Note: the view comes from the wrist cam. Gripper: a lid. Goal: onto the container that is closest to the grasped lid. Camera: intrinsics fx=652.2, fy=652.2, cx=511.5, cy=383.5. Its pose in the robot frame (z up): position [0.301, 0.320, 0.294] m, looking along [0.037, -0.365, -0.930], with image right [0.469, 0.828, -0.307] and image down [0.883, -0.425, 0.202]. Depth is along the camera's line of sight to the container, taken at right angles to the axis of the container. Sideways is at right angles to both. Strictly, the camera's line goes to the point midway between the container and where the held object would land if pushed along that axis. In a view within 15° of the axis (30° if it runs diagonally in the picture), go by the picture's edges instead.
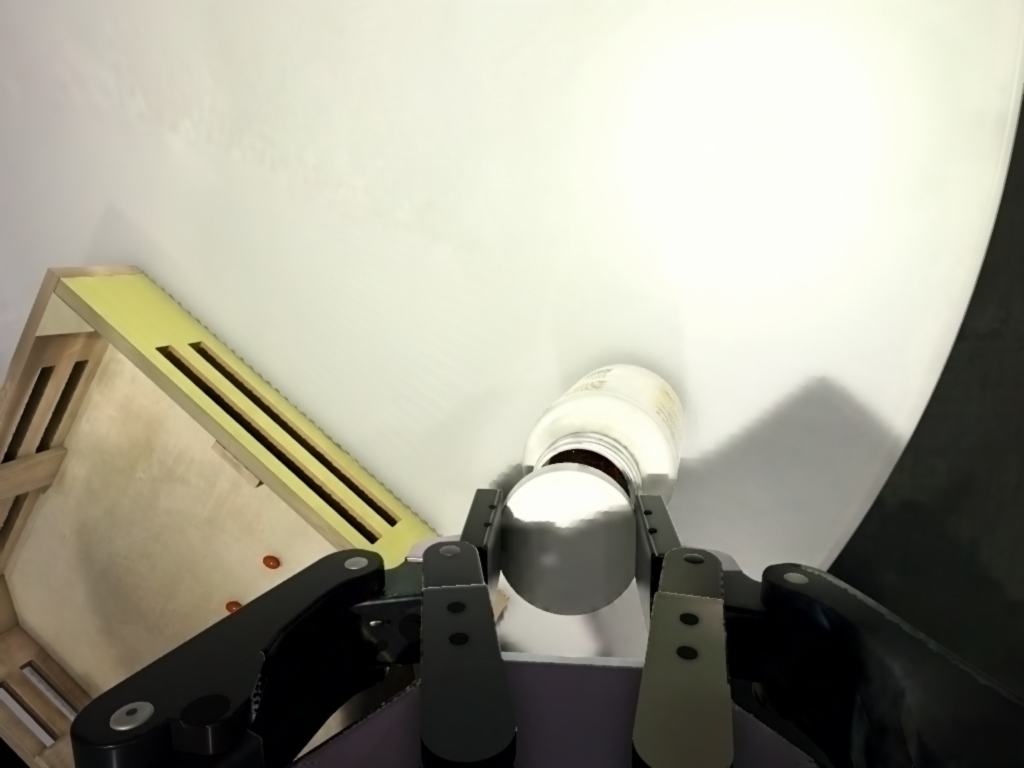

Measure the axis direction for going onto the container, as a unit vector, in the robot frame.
[0.00, 0.00, -1.00]
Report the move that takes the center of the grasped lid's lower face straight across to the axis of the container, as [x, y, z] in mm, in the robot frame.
[-1.1, -1.9, 0.0]
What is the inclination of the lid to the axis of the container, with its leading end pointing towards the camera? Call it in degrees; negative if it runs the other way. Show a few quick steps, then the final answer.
Leading end at (567, 532)
10 mm back along its center line: (568, 542)
If it were straight, that would be at (559, 547)
The difference has a component of 8.4 px nearer to the camera
At about 3.3 px/mm, that's 8.4 / 3.3 = 2.5 mm
Its rear end leans asin(2.5 / 10) = 14° that way, so its leading end points further from the camera
=> -14
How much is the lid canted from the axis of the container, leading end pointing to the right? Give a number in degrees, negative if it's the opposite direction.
-7
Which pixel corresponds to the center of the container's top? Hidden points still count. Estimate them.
(581, 494)
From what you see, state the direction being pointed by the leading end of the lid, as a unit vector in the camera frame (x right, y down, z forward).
[0.08, -0.04, 1.00]
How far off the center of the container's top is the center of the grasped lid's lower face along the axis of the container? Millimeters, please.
28.9 mm
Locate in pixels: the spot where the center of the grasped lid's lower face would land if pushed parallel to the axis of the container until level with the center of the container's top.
(588, 495)
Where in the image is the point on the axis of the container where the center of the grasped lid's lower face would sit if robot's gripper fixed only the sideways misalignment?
(560, 531)
